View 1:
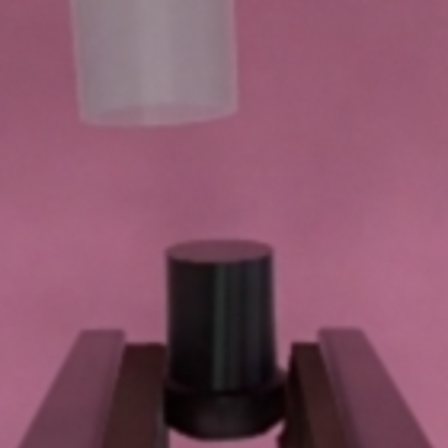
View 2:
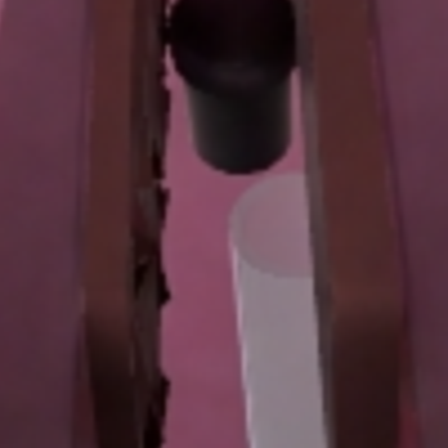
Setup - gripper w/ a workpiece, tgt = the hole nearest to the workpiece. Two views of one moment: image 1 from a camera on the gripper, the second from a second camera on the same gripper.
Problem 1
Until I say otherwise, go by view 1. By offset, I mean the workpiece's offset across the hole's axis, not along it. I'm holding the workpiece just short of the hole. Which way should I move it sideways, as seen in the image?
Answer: Left.

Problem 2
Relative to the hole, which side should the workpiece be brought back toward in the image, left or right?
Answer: Left

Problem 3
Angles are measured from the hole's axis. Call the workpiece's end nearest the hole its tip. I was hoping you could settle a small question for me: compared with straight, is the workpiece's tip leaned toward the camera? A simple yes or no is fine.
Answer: No

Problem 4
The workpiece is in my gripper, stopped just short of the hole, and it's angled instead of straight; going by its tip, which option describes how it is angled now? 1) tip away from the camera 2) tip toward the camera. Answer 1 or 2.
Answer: 1
